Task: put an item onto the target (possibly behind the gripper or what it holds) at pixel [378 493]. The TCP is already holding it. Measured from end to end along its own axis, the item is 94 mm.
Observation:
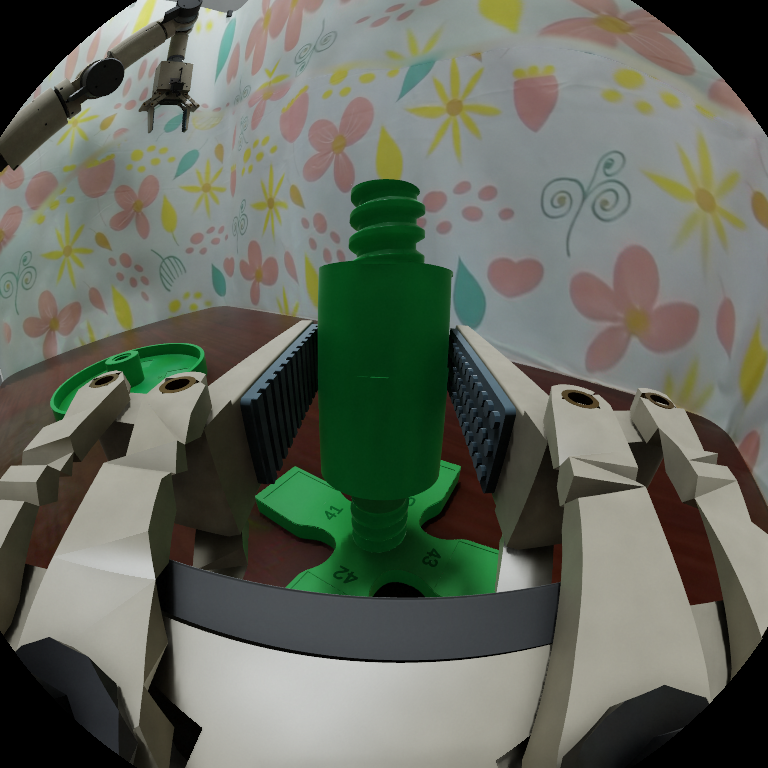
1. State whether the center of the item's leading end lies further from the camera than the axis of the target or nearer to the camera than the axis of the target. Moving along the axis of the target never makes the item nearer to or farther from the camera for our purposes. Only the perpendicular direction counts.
nearer
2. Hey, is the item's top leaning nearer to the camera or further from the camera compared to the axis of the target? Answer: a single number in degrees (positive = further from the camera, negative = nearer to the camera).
+12
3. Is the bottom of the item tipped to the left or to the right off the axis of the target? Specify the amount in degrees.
1 deg left
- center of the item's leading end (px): (380, 467)
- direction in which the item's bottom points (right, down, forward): [-0.03, 0.97, 0.22]
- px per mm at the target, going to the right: 2.6
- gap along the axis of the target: 16 mm
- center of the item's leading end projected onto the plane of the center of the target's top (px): (379, 497)
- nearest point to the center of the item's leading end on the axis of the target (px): (378, 463)
